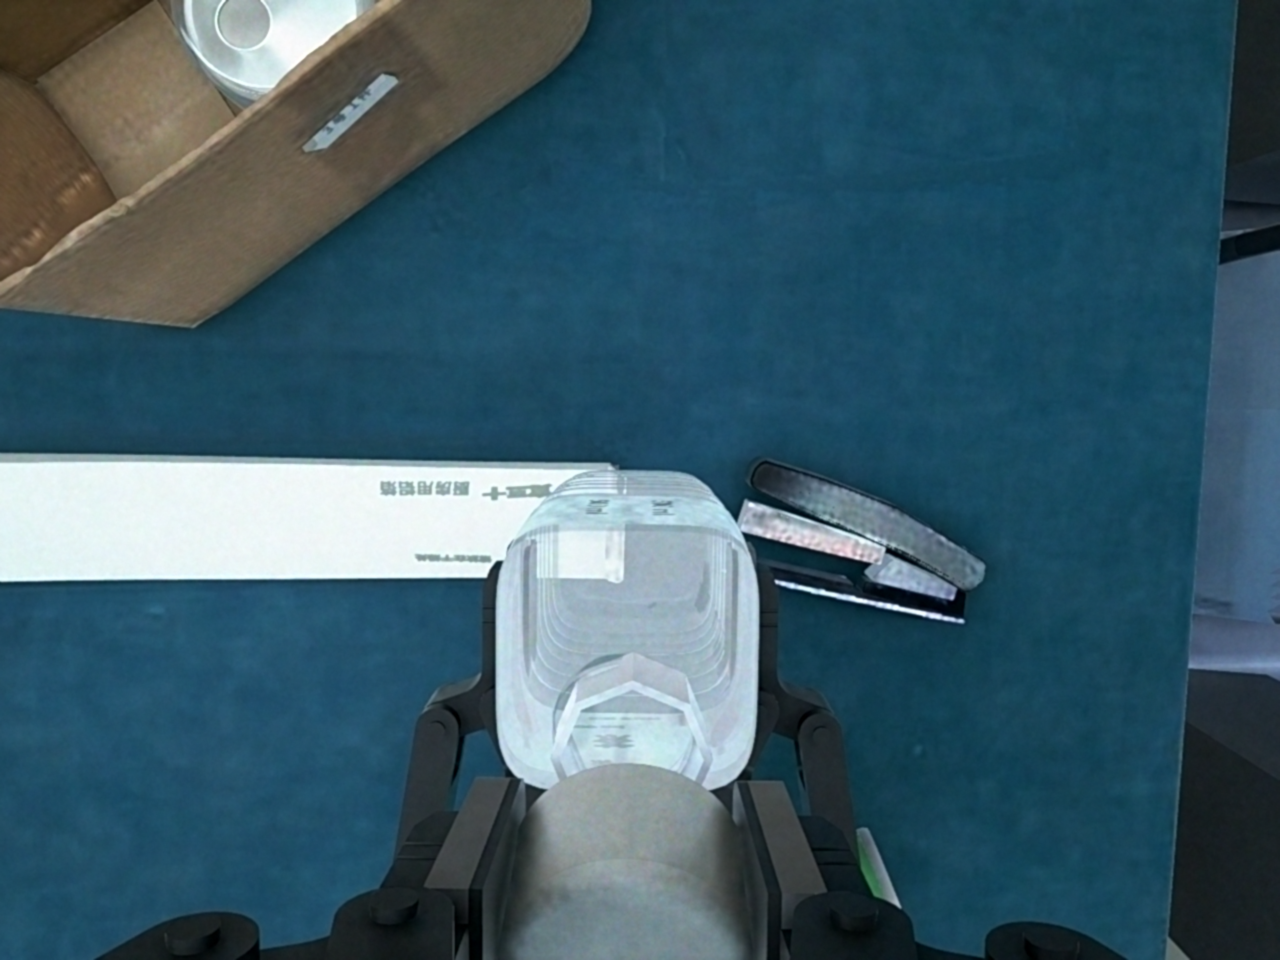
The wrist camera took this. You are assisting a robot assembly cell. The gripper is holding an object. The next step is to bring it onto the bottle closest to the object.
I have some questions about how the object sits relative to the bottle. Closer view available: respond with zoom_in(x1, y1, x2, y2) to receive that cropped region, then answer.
zoom_in(330, 490, 800, 960)
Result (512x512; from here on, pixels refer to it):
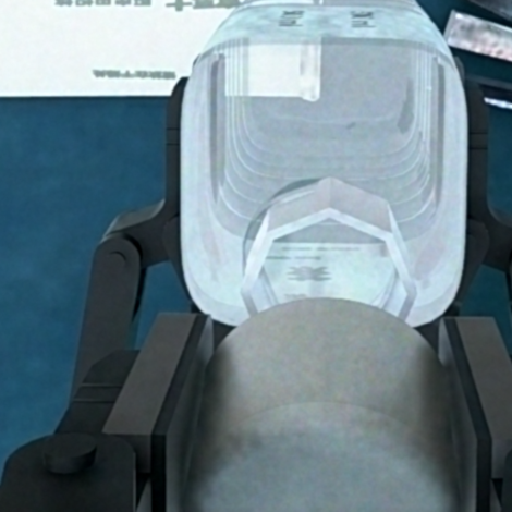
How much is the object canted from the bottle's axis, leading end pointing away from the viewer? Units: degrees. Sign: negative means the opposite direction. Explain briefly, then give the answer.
If it were straight, the object would be seen about 26° from end-on
It's seen about 39° from end-on
Its back end leans 39 - 26 = 13° away from the viewer, so its leading end points toward the viewer
=> -13
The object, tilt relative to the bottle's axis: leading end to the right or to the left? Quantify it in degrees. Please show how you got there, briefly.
Leading end at [325, 404]
10 mm back along its center line: [323, 460]
If it were straight, that would be at [324, 442]
The difference has a component of 0.2 px to the left
At about 8.34 px/mm, that's 0.2 / 8.34 = 0.0 mm
Its back end leans asin(0.0 / 10) = 0° that way
=> 0°
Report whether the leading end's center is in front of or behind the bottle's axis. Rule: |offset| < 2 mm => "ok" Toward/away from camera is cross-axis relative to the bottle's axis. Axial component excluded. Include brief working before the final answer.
Leading end at [325, 404], bottle at [328, 294]
Gap along the axis ≈ 25.0 mm
Pushed straight on, it lands at [327, 326]
Its miss has a component of 32.1 px away from the viewer
Scale that way ≈ 6.43 px/mm
Offset = 32.1 / 6.43 = 5.0 mm
=> Behind
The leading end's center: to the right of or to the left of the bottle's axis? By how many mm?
Left, 0.1 mm
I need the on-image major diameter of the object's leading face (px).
252 px
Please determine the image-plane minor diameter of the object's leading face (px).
207 px
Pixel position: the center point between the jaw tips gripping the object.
[324, 407]
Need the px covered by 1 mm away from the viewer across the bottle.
6.5
